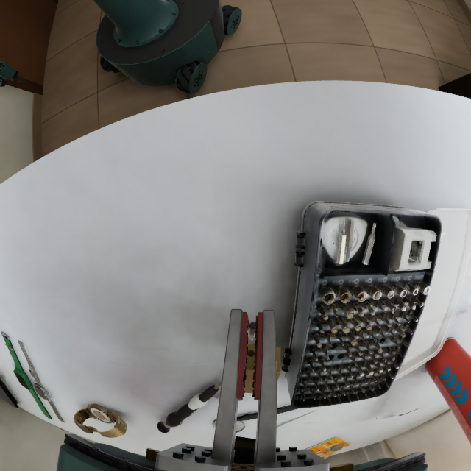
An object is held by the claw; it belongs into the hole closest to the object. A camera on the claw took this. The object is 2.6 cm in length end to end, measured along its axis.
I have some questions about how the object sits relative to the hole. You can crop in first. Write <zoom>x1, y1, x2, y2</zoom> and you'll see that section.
<zoom>200, 280, 300, 380</zoom>
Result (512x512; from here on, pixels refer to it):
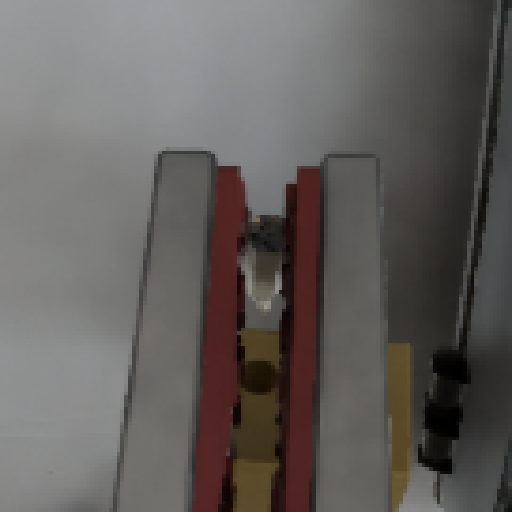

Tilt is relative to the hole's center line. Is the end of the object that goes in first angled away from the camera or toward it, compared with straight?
away

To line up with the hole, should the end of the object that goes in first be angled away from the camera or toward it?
toward
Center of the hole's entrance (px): (258,377)
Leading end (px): (260,306)
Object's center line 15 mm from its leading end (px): (264,267)
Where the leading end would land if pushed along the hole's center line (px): (253,374)
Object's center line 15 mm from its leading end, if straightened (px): (269,224)
